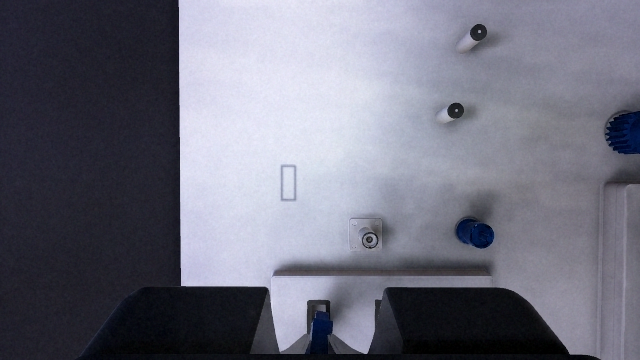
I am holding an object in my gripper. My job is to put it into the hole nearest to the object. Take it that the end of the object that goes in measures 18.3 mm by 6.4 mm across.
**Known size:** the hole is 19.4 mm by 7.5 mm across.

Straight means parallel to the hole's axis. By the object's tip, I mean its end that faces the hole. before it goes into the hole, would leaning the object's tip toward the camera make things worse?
yes
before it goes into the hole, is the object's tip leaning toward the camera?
yes
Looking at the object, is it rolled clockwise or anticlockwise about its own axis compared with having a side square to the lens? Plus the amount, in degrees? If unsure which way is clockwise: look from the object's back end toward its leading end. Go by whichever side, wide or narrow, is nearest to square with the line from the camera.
clockwise, 10°
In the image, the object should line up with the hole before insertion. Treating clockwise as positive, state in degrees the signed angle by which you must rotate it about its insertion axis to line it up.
-10°
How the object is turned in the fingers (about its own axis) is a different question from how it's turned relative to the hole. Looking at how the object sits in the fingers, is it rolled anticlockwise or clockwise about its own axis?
clockwise
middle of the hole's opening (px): [318, 323]
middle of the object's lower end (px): [319, 328]
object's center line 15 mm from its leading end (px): [318, 347]
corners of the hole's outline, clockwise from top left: [311, 304], [325, 304], [325, 341], [311, 341]
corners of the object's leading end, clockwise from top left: [316, 310], [328, 312], [322, 346], [309, 343]
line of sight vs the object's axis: 31°
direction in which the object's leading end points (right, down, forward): [0.00, -0.12, 0.99]
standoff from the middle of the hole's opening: 7.1 mm
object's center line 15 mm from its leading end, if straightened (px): [319, 344]
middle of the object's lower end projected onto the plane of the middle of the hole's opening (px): [319, 321]
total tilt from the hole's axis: 5°
